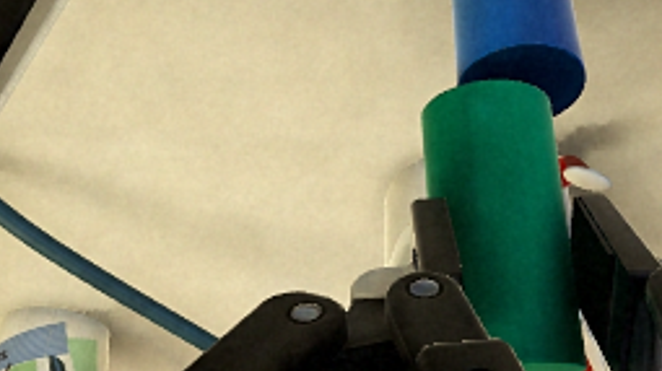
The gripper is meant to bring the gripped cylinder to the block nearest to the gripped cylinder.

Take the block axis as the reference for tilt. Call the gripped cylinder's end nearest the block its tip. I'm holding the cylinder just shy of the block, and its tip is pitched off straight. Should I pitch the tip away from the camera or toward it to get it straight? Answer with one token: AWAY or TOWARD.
AWAY
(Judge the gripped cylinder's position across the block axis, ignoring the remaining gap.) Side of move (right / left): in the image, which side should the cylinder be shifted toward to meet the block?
Right
